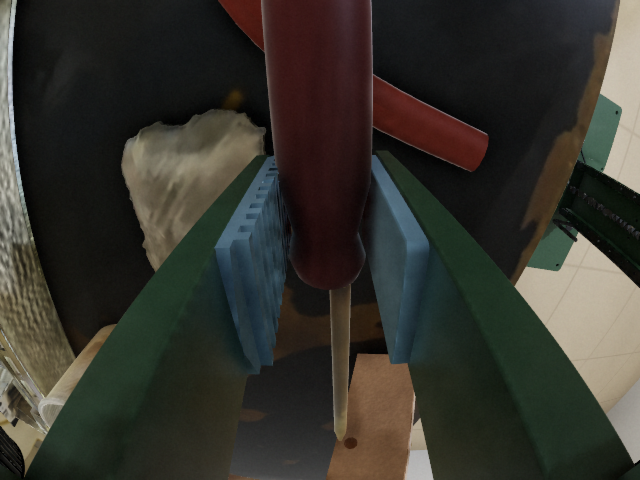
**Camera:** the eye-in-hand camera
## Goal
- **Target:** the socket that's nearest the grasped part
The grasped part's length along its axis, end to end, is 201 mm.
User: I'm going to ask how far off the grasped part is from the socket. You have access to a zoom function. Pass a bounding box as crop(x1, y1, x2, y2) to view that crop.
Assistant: crop(290, 380, 390, 480)
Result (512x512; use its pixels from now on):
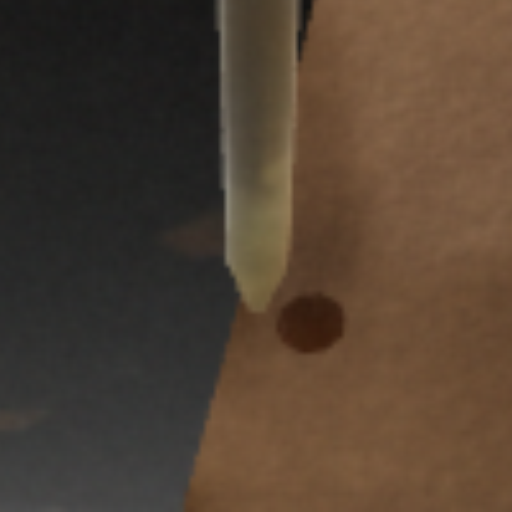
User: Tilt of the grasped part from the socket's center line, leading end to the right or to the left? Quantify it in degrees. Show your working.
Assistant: Leading end at [257, 304]
50 mm back along its center line: [253, 73]
If it were straight, that would be at [164, 48]
The difference has a component of 76.6 px to the right
At about 12.42 px/mm, that's 76.6 / 12.42 = 6.2 mm
Its back end leans asin(6.2 / 50) = 7° that way, so its leading end points to the left
So: left, 7 degrees
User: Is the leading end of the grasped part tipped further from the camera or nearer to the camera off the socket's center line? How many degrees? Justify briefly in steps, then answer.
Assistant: If it were straight, the grasped part would be seen about 27° from end-on
It's seen about 22° from end-on
Its back end leans 27 - 22 = 5° nearer to the camera, so its leading end points further from the camera
So: further, 5 degrees
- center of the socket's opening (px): [311, 323]
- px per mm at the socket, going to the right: 9.5
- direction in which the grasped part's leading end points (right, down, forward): [0.05, 0.84, 0.54]
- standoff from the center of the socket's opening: 5.4 mm
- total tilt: 9 degrees
